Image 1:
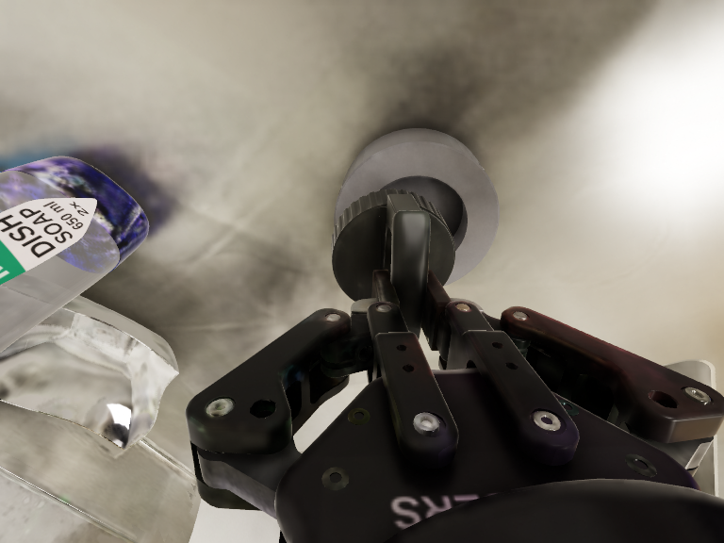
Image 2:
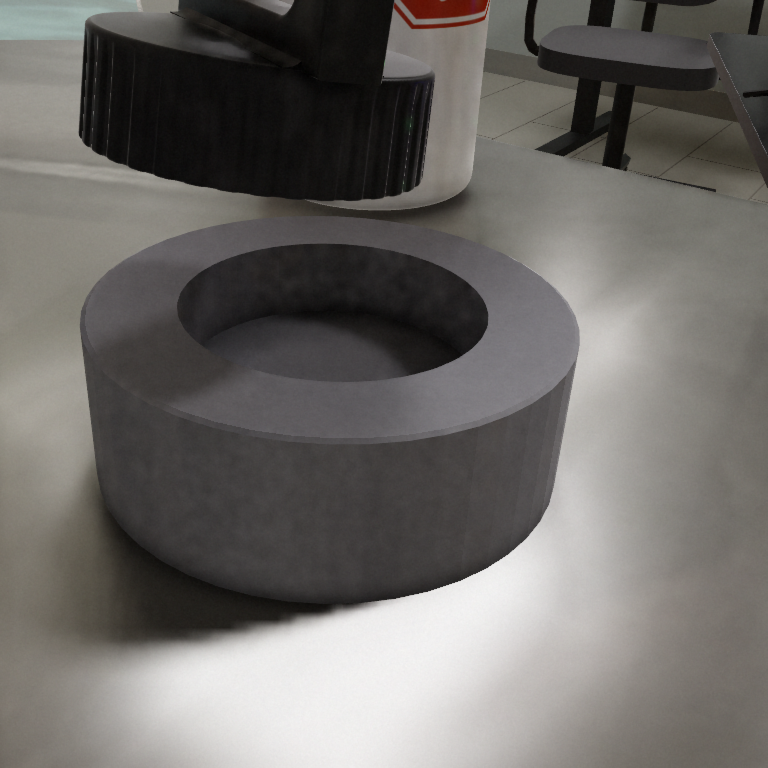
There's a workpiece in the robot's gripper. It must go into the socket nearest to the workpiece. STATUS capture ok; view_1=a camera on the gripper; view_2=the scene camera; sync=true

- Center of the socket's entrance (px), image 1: (414, 226)
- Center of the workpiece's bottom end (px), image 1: (389, 244)
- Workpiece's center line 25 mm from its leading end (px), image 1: (395, 265)
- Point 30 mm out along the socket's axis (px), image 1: (417, 247)
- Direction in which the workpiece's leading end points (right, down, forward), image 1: [-0.06, -0.51, 0.86]
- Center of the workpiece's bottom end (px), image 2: (255, 154)
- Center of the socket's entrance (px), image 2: (334, 303)
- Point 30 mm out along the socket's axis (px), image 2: (338, 176)
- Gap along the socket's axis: 35 mm
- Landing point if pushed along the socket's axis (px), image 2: (256, 308)
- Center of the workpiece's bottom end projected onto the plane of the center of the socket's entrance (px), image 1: (389, 219)
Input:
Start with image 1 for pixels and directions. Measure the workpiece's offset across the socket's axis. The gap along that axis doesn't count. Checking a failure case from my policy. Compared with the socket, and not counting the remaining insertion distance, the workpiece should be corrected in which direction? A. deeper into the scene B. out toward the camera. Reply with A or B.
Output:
A
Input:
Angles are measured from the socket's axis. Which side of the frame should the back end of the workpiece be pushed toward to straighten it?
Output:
Left
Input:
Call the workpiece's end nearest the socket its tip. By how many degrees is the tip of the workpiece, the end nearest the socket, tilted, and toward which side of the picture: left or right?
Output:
7.9° to the left
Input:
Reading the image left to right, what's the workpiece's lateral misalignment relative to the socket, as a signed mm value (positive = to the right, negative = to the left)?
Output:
-17 mm
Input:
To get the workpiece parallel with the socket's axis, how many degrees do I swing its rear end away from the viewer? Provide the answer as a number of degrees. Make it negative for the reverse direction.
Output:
1.5
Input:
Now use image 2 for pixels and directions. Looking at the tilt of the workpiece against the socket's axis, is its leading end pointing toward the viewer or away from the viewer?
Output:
Toward
